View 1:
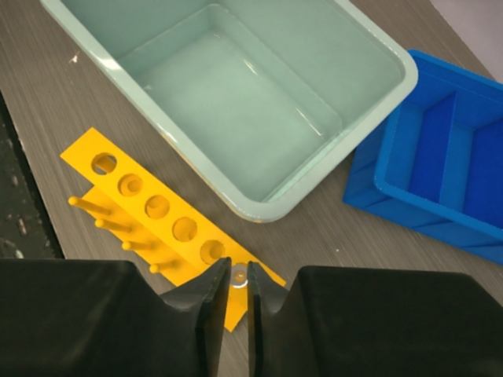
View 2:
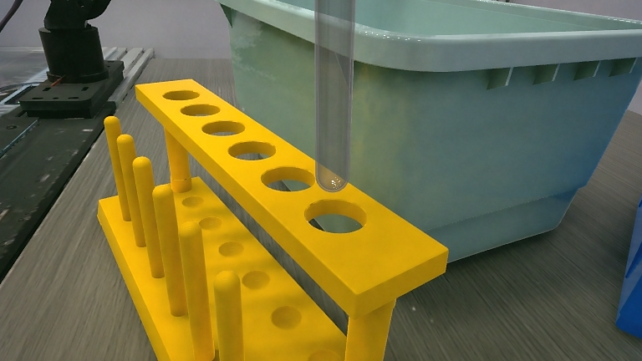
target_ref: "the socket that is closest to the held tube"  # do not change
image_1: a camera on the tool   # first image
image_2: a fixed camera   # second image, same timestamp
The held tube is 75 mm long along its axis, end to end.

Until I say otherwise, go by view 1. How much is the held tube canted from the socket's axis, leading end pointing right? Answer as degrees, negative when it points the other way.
4
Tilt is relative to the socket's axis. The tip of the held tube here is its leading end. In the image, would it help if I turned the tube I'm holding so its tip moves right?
No
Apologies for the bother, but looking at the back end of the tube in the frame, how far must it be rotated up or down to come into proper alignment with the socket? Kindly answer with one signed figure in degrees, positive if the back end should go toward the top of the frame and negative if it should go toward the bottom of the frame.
-5°
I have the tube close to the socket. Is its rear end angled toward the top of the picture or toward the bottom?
Top
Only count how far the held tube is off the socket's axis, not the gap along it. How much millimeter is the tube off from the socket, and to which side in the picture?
2.1 mm to the left
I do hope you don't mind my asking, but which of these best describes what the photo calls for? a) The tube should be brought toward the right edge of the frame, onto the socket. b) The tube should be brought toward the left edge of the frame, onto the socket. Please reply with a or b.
a
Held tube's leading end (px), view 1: (240, 276)
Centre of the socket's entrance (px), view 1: (241, 275)
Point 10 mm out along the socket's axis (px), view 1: (242, 276)
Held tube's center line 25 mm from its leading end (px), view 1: (239, 276)
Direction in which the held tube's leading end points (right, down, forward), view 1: [-0.03, 0.34, 0.94]
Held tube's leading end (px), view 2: (332, 191)
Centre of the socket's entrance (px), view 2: (336, 214)
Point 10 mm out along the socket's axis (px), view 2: (338, 189)
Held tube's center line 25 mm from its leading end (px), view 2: (333, 119)
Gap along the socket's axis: 9.0 mm
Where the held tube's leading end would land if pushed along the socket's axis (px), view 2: (330, 213)
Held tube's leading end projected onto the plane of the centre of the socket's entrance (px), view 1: (239, 275)
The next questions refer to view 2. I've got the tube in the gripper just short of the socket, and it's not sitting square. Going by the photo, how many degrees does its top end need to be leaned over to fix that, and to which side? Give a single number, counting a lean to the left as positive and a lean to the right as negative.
-3°
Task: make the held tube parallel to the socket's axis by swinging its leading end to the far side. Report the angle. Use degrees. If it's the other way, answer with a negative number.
6
